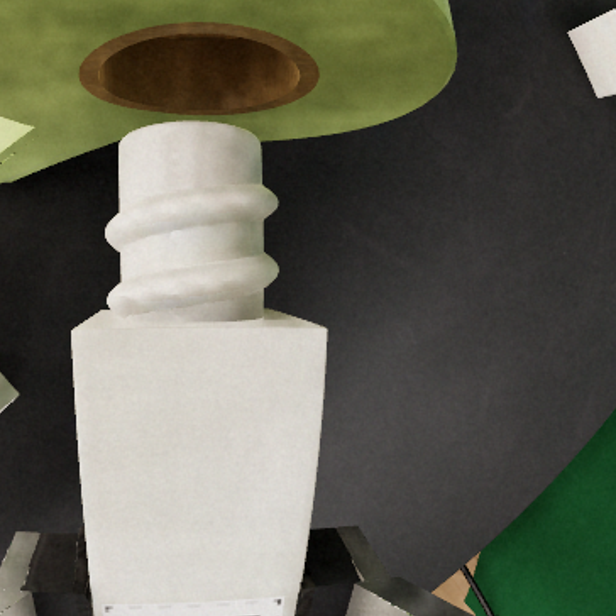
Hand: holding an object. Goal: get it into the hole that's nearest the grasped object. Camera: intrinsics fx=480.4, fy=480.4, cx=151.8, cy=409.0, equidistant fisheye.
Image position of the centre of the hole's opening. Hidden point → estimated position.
[199, 78]

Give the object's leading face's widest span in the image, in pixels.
142

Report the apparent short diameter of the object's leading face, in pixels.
38

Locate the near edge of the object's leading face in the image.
[188, 118]

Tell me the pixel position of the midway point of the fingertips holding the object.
[189, 564]

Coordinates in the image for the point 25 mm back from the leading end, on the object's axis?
[192, 309]

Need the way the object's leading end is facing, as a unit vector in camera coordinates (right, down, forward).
[-0.02, -0.96, -0.28]

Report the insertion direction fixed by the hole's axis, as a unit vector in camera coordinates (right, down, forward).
[-0.01, -0.96, -0.27]

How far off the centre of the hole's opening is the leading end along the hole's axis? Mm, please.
9.9 mm

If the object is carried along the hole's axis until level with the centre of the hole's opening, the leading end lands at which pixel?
[188, 79]

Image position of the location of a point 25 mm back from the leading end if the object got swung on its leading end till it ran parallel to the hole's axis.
[190, 310]
